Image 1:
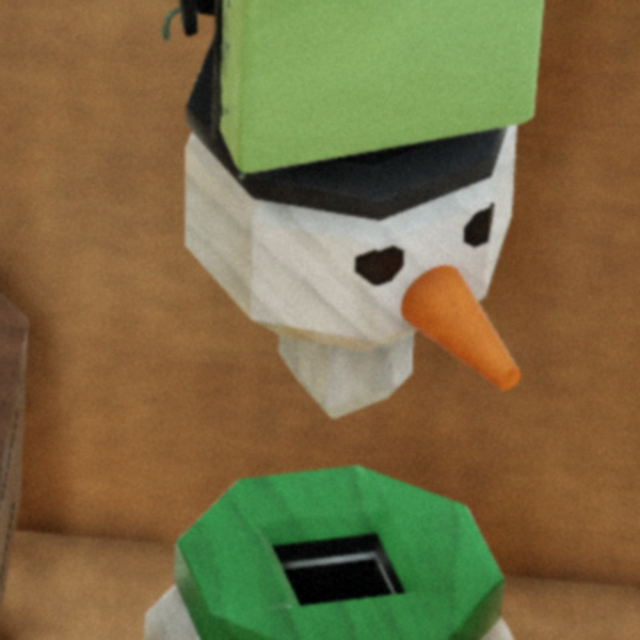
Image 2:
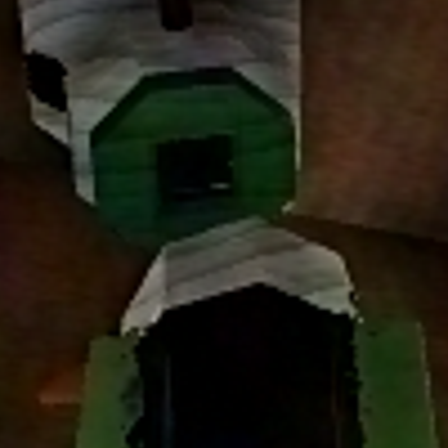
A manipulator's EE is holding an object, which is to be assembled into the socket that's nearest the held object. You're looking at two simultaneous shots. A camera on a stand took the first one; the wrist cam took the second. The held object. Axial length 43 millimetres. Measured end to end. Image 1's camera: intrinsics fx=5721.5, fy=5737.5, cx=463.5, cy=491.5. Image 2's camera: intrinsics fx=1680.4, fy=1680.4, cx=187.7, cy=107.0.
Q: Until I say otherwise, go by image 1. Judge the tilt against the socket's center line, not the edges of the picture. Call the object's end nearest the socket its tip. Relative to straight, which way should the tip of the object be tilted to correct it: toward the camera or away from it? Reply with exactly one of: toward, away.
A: toward
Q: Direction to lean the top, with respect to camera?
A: Away from the camera.
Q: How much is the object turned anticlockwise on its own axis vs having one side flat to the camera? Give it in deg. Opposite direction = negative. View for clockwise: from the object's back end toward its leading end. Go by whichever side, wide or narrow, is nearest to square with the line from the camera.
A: 33
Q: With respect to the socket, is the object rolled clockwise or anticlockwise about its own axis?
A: Anticlockwise
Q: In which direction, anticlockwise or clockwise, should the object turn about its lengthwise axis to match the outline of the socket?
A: Clockwise
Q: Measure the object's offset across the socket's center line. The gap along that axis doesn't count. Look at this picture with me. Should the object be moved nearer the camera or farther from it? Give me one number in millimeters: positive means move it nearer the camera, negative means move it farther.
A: +2.8 mm
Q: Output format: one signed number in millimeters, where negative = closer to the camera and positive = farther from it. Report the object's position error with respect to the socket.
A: 2.8
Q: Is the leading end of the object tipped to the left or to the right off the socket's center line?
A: Right
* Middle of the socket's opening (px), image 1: (340, 557)
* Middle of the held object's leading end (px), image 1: (344, 389)
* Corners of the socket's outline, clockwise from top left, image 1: (262, 528), (382, 514), (419, 587), (297, 602)
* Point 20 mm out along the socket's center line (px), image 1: (356, 354)
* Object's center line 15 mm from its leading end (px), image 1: (348, 249)
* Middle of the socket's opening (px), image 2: (196, 175)
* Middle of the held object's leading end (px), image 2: (239, 241)
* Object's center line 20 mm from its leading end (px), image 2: (246, 339)
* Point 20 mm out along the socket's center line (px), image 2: (222, 270)
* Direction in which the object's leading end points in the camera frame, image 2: [-0.01, -0.44, 0.90]
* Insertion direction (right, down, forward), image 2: [-0.14, -0.50, 0.85]
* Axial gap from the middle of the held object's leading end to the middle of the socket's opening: 14.6 mm
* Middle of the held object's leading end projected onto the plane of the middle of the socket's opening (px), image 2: (219, 173)
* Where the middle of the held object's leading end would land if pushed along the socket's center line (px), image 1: (332, 536)
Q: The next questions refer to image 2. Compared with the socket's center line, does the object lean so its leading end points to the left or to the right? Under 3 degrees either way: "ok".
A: Right
